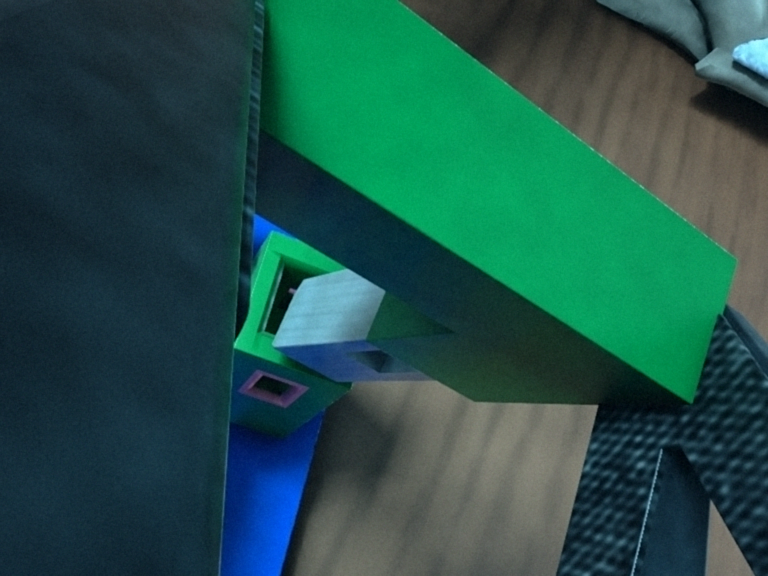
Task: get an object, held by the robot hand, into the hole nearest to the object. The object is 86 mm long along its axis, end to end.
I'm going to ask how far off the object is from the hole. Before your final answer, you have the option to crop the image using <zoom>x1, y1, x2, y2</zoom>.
<zoom>170, 140, 490, 460</zoom>
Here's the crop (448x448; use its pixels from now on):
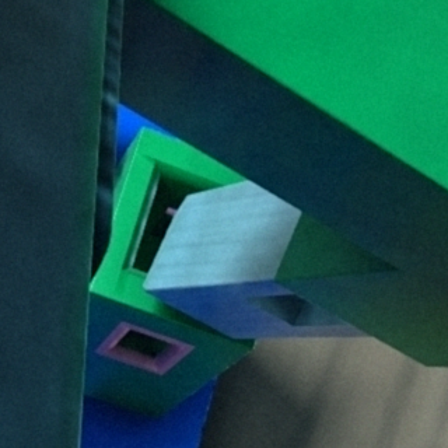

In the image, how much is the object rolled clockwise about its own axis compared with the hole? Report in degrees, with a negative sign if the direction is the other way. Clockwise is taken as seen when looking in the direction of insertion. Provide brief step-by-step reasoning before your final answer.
Across its bottom, its midline runs from [174, 308] to [209, 230]
Matched to the hole, that would run from [177, 310] to [206, 229]
So it's rolled about 5° clockwise
So: 5

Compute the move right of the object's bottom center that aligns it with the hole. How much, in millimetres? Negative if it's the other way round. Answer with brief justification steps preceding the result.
Bottom at [192, 269], hole at [197, 235]
Gap along the axis ≈ 4.7 mm
Pushed straight in, it lands at [182, 279]
Its miss has a component of 13.9 px left
Scale that way ≈ 7.05 px/mm
Offset = 13.9 / 7.05 = 2.0 mm
So: 2.0

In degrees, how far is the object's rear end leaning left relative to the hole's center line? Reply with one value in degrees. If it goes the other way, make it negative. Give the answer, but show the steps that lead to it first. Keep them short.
Bottom at [192, 269]
50 mm back along its center line: [405, 242]
If it were straight, that would be at [336, 118]
The difference has a component of 75.2 px right
At about 9.39 px/mm, that's 75.2 / 9.39 = 8.0 mm
Its rear end leans asin(8.0 / 50) = 9° that way, so its bottom points left
So: -9

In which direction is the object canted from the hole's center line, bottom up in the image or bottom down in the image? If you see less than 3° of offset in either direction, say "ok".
up

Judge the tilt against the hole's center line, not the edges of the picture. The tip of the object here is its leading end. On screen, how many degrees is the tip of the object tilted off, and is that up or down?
13°, up

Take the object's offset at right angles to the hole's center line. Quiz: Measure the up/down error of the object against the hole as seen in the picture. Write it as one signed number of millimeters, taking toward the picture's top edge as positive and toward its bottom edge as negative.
-6.6 mm

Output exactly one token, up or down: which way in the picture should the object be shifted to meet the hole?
up

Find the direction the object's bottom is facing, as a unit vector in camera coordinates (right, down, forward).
[-0.49, 0.10, 0.86]

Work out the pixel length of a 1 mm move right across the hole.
7.0

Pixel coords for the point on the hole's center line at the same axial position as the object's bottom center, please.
[207, 224]

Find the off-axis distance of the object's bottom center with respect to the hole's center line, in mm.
6.9 mm
